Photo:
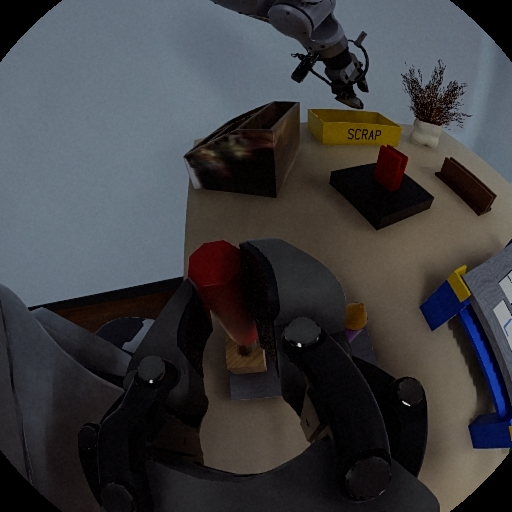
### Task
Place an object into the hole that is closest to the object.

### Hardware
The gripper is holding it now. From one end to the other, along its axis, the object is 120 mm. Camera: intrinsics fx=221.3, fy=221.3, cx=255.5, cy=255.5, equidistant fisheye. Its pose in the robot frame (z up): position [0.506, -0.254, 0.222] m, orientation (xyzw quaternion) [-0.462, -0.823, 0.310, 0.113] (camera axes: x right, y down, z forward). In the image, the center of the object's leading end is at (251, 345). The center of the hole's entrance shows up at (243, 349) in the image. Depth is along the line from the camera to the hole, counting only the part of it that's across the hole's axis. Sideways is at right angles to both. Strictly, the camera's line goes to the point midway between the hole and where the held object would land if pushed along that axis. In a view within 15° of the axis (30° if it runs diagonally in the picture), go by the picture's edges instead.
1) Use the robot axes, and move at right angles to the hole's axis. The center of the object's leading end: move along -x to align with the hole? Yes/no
No
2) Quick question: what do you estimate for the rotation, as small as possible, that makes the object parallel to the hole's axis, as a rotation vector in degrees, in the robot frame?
[2, -2, 0]
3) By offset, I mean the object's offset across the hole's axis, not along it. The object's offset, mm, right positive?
7.0 mm
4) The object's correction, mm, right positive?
-7.0 mm
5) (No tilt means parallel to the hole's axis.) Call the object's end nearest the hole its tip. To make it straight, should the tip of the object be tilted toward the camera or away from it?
The tip should be tilted 3° toward the camera.
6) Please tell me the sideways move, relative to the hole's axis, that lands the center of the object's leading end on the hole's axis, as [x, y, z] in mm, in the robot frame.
[6.0, -3.6, 0.0]
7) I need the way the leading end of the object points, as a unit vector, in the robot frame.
[-0.03, -0.04, -1.00]
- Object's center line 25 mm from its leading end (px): (247, 337)
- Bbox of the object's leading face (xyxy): [246, 339, 256, 350]
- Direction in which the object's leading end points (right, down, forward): [0.08, 0.58, 0.81]
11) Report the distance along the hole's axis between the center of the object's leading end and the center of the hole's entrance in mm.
Unclear at this size: roughly 0 to 18 mm. A closer look would help.
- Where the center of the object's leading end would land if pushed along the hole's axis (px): (251, 345)
